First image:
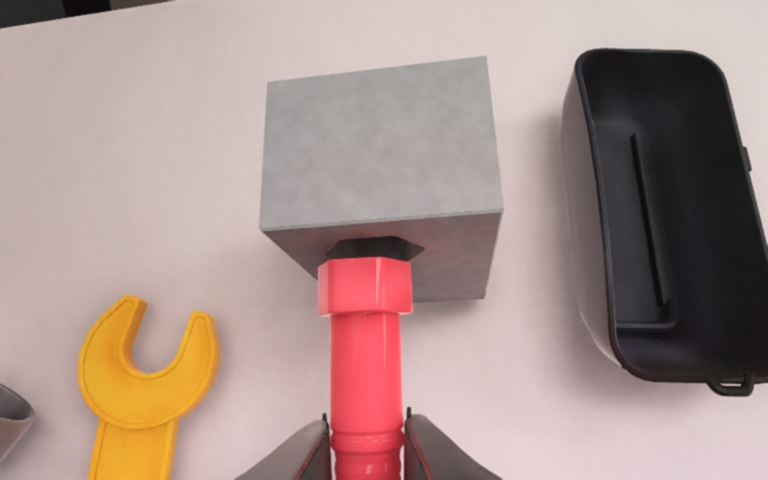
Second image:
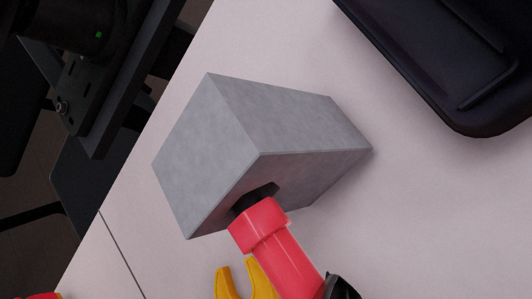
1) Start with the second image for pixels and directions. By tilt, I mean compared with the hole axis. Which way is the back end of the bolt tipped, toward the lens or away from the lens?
Away from the lens

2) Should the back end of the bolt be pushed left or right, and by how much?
Left, 4°

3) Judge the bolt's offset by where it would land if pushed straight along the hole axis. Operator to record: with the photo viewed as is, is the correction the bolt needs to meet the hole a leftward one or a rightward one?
Rightward
